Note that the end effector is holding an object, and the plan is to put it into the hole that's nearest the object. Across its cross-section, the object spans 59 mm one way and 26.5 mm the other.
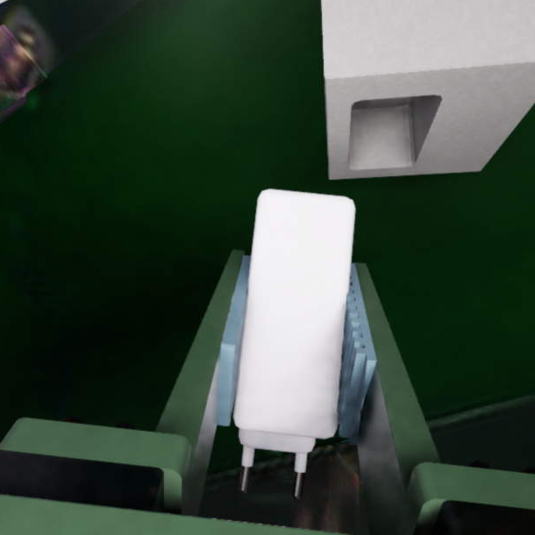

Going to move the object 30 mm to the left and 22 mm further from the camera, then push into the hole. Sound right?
Not yet. That move goes the wrong way. Tilt the object's back end 7 degrees to the right, pivoting on its leading end. Roll it 8 degrees anticlockwise, as seen from its back end. Move the object 30 mm to the right and 22 mm further from the camera. Then slide it straight in.

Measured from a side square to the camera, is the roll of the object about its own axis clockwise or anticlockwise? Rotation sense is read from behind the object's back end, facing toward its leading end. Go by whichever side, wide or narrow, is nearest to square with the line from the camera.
Clockwise
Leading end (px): (301, 214)
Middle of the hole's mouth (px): (387, 138)
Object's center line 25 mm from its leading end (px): (293, 291)
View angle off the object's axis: 76 degrees
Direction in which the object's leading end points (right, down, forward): [0.11, -0.98, 0.15]
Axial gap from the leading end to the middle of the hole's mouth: 33 mm
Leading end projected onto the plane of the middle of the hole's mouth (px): (298, 119)
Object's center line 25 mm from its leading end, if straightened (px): (303, 291)
